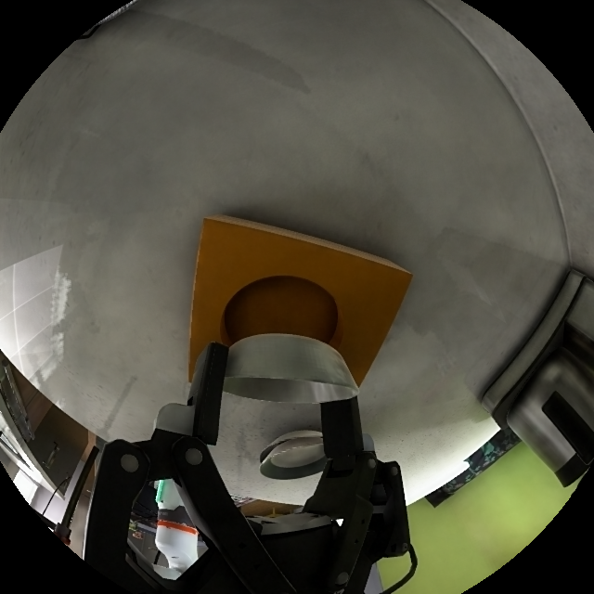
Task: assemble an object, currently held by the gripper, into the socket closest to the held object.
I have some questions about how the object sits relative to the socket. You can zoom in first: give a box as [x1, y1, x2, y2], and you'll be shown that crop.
[150, 230, 390, 470]
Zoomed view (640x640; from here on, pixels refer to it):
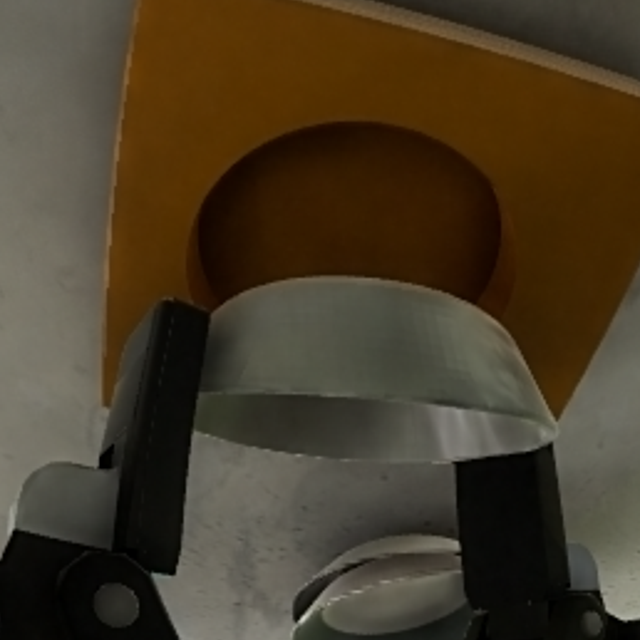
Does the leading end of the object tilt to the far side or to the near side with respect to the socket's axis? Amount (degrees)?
33.8° to the near side
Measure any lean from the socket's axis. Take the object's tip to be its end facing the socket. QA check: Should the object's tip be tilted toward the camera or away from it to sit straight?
The tip should be tilted 33.8° away from the camera.
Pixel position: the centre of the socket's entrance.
(353, 280)
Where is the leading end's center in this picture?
(362, 319)
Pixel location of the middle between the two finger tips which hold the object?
(361, 354)
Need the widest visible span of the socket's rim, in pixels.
331
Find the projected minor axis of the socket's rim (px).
278
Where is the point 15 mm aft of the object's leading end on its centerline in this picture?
(356, 398)
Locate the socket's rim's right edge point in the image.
(517, 263)
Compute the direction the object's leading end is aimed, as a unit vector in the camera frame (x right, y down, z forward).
[0.05, -0.84, 0.55]
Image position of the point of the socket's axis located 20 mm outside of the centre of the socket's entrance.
(358, 340)
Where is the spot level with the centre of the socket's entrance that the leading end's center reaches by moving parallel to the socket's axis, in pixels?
(358, 281)
